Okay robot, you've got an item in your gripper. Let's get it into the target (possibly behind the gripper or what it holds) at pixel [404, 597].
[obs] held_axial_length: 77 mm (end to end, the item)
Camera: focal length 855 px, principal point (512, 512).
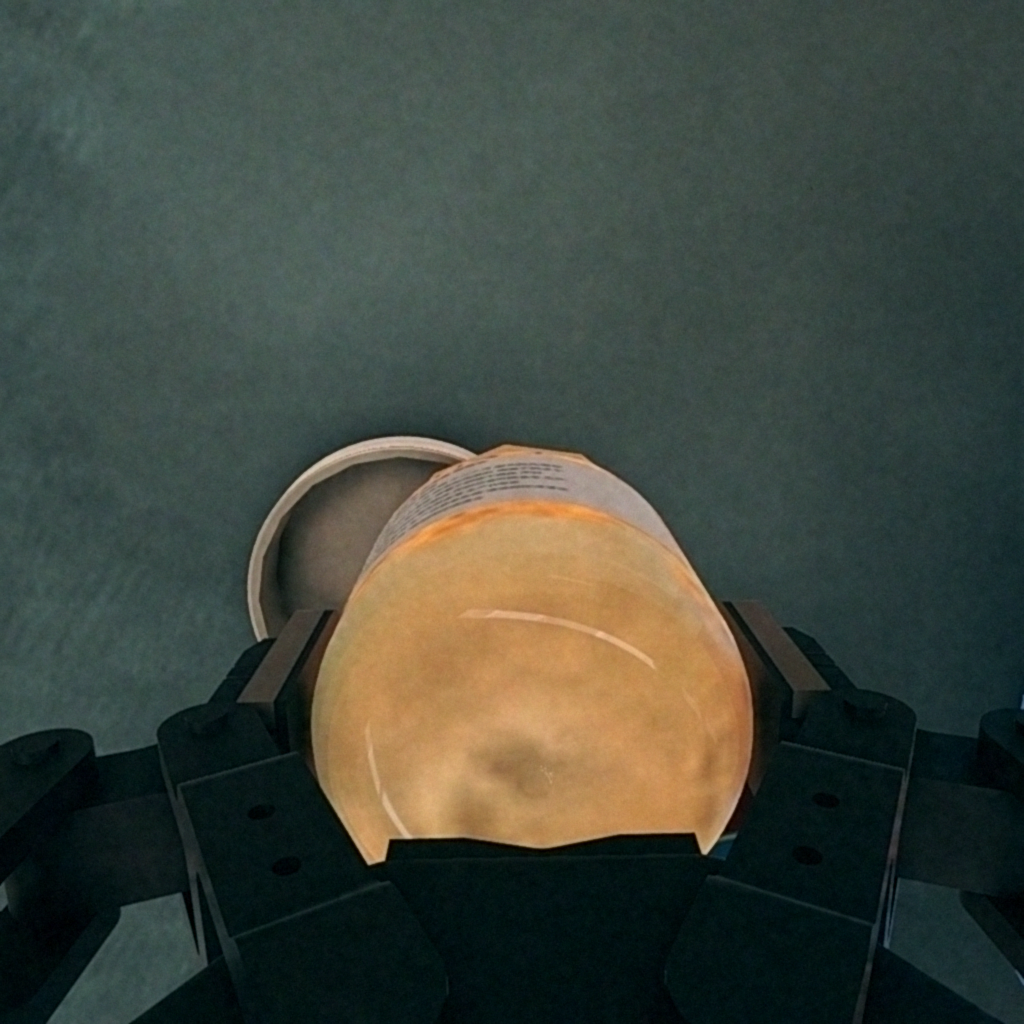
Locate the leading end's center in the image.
(523, 582)

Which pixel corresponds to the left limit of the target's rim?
(260, 606)

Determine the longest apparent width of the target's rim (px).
285 px

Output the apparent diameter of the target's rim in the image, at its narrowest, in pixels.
266 px

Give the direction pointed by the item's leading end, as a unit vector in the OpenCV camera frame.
[-0.01, -0.27, 0.96]

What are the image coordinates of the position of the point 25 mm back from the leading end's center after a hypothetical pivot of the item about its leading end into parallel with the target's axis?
(534, 625)

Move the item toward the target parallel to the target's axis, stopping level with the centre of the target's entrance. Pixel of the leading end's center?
(522, 576)

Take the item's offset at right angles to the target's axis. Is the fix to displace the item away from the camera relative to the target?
Yes

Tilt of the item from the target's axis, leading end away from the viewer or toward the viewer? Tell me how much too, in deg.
Toward, 1.1°

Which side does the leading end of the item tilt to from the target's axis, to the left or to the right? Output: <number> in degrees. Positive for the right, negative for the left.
+3.9

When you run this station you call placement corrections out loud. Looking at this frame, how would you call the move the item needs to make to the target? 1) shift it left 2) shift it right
1

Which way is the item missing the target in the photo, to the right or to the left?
It's missing it to the right.
